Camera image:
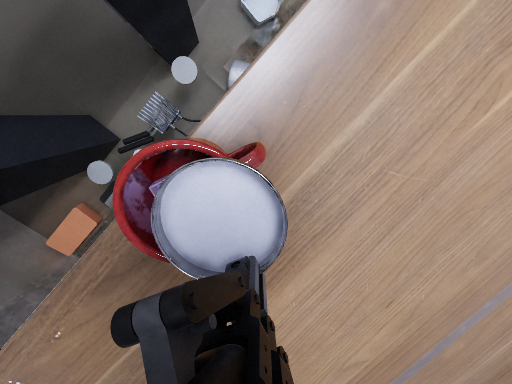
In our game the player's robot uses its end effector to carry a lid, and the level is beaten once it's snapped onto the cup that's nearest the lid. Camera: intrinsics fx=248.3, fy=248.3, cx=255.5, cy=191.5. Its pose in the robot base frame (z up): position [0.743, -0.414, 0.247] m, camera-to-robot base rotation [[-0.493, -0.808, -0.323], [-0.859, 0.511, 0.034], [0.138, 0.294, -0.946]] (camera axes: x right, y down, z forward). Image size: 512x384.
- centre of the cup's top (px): [184, 207]
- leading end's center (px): [222, 218]
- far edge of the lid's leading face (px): [212, 269]
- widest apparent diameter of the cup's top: 139 px
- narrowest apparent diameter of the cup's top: 124 px
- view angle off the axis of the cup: 21.9°
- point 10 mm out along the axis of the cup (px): [182, 212]
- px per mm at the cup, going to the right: 1.5
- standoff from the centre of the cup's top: 8 mm
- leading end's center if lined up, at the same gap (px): [182, 211]
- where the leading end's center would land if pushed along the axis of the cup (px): [222, 213]
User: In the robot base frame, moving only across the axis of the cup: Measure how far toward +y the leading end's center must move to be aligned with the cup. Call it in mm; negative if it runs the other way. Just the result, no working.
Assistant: 19
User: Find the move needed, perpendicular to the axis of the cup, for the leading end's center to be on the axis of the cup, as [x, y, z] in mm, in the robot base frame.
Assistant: [18.3, 19.0, 0.0]
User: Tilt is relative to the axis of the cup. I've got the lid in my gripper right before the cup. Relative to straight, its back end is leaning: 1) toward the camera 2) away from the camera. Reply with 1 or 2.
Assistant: 2
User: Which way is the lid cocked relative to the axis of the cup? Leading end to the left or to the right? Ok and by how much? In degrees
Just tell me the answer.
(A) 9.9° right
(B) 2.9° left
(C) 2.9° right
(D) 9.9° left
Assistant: A
